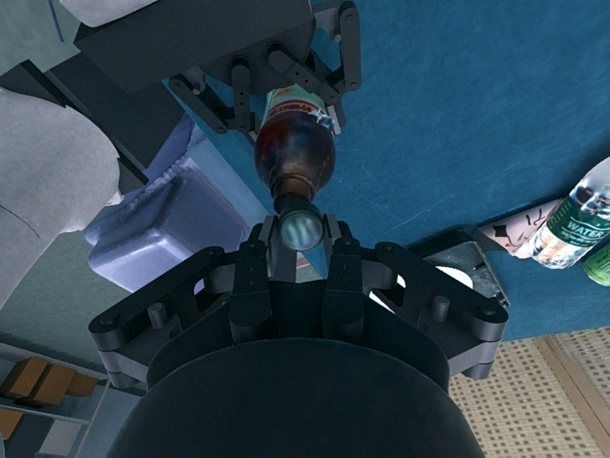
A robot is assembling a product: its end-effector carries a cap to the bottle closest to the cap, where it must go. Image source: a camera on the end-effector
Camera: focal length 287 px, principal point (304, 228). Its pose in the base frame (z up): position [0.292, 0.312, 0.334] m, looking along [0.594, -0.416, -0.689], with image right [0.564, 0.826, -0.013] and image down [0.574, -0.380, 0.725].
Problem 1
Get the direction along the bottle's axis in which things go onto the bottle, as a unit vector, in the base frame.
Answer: [0.00, 0.00, -1.00]
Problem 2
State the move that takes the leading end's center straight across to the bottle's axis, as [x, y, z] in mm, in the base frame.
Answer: [-3.9, -5.0, 0.0]
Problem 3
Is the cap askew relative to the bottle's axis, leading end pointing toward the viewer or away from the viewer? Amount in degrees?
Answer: 21° away
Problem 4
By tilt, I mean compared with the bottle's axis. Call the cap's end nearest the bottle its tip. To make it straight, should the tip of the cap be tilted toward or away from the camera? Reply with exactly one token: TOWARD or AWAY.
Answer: TOWARD
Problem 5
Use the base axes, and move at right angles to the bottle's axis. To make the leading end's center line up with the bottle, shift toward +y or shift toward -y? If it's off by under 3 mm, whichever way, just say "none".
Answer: -y
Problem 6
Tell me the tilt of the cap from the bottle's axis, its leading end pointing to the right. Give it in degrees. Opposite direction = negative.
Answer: 0
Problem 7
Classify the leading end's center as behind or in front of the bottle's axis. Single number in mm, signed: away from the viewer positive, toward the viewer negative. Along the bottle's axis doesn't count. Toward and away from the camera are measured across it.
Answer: 0
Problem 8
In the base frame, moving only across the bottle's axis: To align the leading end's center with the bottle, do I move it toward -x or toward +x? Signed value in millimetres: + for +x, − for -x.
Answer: -4
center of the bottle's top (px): (292, 206)
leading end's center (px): (300, 221)
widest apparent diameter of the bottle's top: 37 px
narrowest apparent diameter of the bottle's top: 28 px
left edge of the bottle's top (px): (273, 205)
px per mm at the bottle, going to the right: 1.5
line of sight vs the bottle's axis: 42°
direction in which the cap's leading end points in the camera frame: [-0.01, -0.43, 0.90]
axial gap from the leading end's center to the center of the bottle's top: 14 mm
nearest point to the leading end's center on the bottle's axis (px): (291, 220)
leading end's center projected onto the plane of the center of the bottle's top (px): (301, 206)
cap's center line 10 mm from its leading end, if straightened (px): (300, 232)
